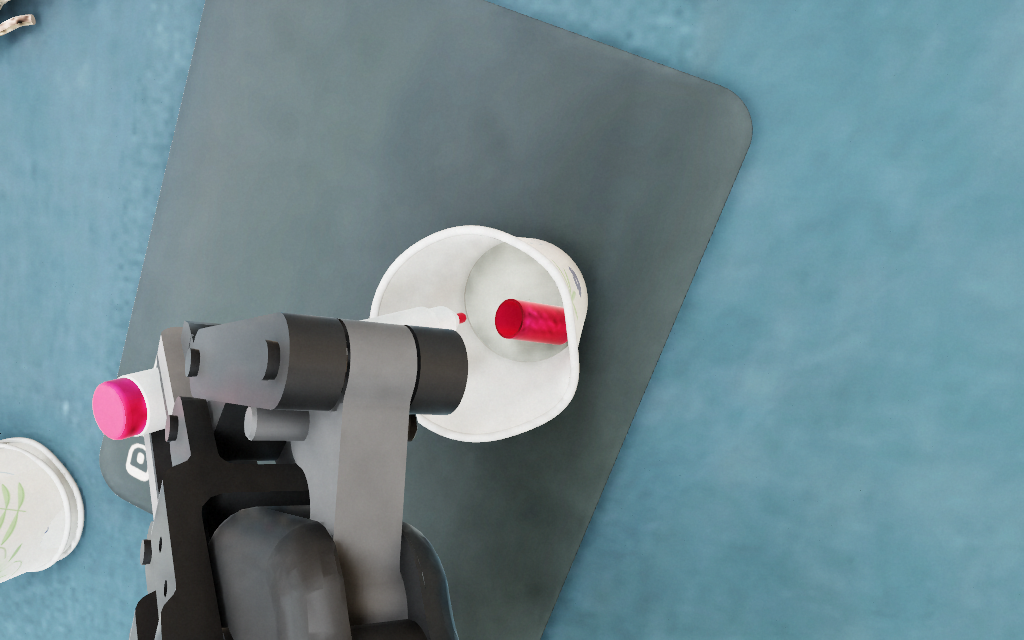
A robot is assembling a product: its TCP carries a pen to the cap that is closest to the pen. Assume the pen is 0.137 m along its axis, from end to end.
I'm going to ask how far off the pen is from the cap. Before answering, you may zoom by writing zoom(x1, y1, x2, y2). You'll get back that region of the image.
zoom(400, 240, 550, 390)
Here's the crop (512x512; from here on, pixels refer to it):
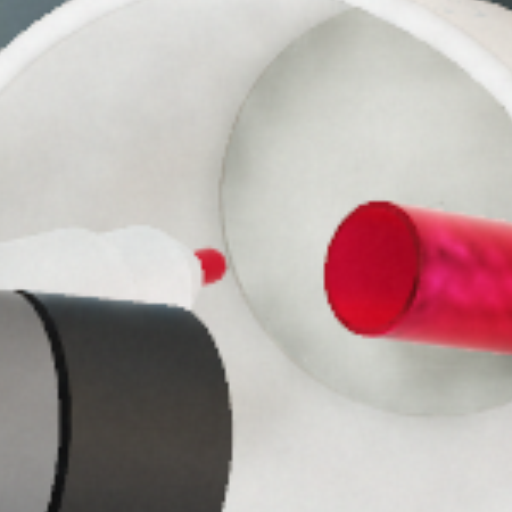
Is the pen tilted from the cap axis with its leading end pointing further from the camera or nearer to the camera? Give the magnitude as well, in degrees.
14° further
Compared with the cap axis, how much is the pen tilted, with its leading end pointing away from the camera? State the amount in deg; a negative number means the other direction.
+14
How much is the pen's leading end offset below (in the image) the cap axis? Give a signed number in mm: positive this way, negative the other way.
+1.9
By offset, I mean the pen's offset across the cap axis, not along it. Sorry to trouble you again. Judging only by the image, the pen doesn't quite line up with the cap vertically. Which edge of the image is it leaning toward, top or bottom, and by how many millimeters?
Bottom, 1.9 mm
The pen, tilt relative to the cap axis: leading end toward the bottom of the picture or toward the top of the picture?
Up
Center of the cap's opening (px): [371, 268]
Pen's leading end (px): [217, 263]
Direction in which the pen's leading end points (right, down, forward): [0.51, -0.15, 0.85]
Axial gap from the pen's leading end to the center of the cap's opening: 23.1 mm
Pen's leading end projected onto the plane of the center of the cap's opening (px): [365, 284]
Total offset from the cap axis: 2.0 mm
